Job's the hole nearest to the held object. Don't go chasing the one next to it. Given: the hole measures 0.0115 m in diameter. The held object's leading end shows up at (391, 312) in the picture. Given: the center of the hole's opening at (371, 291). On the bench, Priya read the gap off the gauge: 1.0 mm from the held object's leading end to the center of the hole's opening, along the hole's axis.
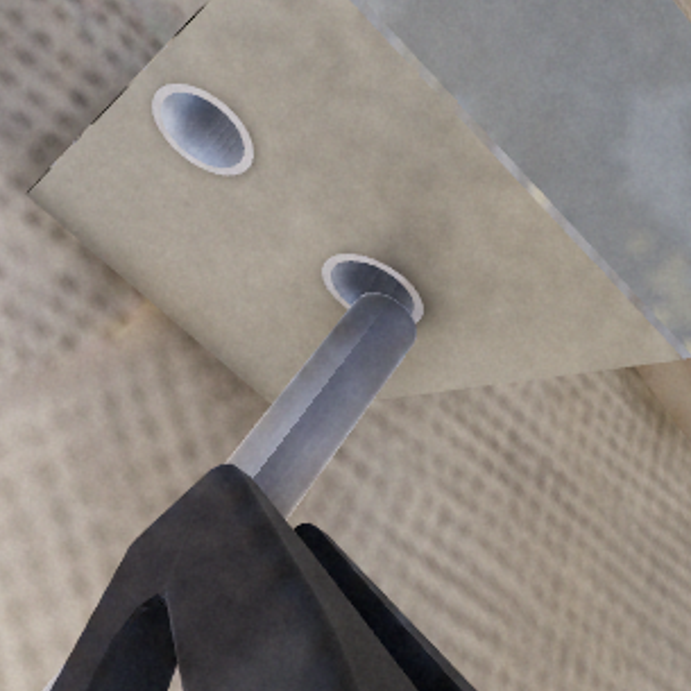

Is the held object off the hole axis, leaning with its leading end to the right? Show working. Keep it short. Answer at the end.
Leading end at (391, 312)
20 mm back along its center line: (299, 433)
If it were straight, that would be at (322, 447)
The difference has a component of 26.3 px to the left
At about 8.9 px/mm, that's 26.3 / 8.9 = 3.0 mm
Its rear end leans asin(3.0 / 20) = 9° that way, so its leading end points to the right
=> Yes
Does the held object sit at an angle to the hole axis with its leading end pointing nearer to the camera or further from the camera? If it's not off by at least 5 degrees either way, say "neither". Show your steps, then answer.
If it were straight, the held object would be seen about 59° from end-on
It's seen about 61° from end-on
Its rear end leans 61 - 59 = 2° further from the camera, so its leading end points nearer to the camera
=> neither
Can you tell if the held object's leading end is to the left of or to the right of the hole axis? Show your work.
Leading end at (391, 312), hole at (371, 291)
Gap along the axis ≈ 1.0 mm
Pushed straight in, it lands at (394, 306)
Its miss has a component of 27.6 px to the right
Scale that way ≈ 7.93 px/mm
Offset = 27.6 / 7.93 = 3.5 mm
=> Right
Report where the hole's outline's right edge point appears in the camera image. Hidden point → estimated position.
(412, 313)
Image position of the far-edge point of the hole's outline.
(361, 312)
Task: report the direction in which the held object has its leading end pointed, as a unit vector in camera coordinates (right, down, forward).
[0.59, -0.64, 0.49]
